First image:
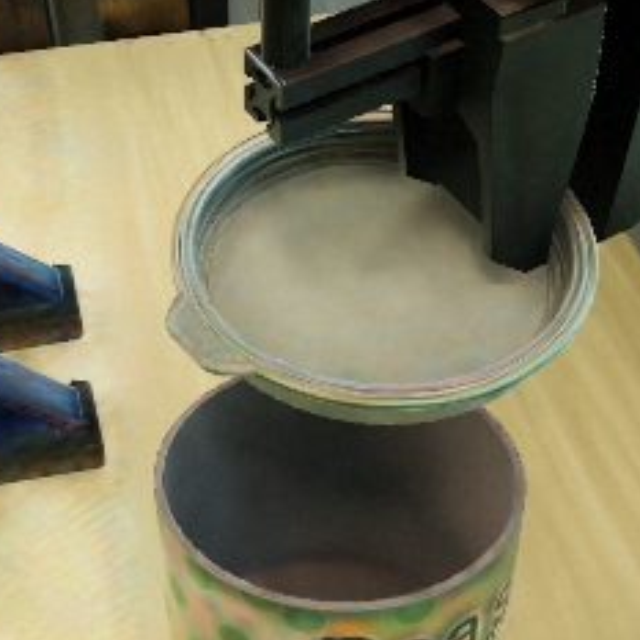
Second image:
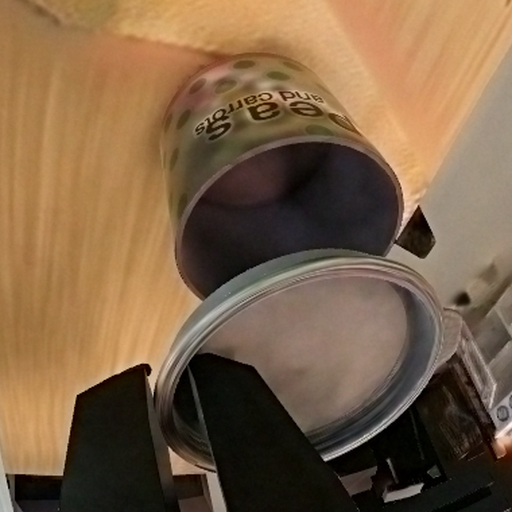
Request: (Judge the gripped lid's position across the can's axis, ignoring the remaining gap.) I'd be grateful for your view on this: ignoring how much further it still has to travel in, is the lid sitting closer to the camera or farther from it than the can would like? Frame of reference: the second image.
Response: farther
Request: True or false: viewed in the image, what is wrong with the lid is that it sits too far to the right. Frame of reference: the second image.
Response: False
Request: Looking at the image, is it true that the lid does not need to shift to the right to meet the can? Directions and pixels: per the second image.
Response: No
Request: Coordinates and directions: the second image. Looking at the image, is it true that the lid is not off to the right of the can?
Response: Yes
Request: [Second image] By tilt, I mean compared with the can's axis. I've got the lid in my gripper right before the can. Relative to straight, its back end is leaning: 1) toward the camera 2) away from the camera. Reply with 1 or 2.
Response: 1
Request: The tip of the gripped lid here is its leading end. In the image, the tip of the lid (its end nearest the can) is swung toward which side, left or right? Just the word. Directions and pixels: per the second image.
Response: left
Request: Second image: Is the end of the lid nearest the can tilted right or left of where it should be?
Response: left
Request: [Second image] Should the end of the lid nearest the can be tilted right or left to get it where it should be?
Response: right
